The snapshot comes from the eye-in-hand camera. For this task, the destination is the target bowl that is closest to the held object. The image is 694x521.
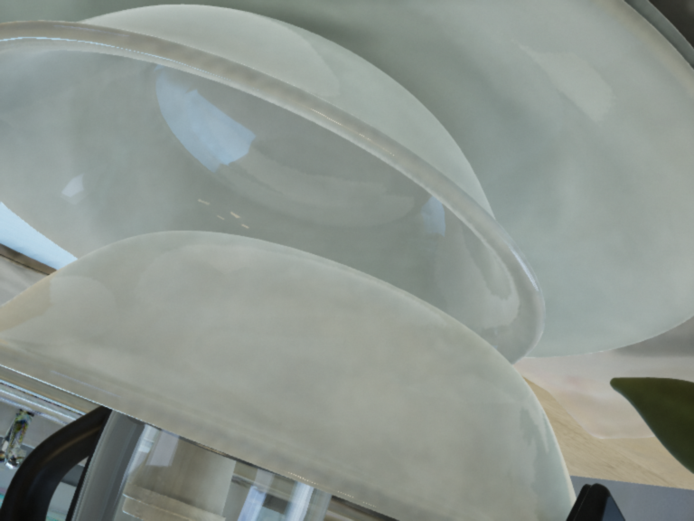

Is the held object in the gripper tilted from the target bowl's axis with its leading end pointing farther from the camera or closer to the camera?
Closer
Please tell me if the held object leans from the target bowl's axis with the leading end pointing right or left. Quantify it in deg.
1° right
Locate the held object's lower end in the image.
[331, 312]
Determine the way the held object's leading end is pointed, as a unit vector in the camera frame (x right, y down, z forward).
[0.34, -0.88, 0.32]
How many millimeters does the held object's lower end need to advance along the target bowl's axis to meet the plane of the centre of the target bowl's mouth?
4 mm
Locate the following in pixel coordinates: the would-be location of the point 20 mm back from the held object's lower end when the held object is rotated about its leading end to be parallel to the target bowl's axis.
[301, 396]
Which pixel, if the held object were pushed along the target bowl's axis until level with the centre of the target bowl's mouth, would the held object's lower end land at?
[337, 297]
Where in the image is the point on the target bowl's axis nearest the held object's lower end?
[231, 277]
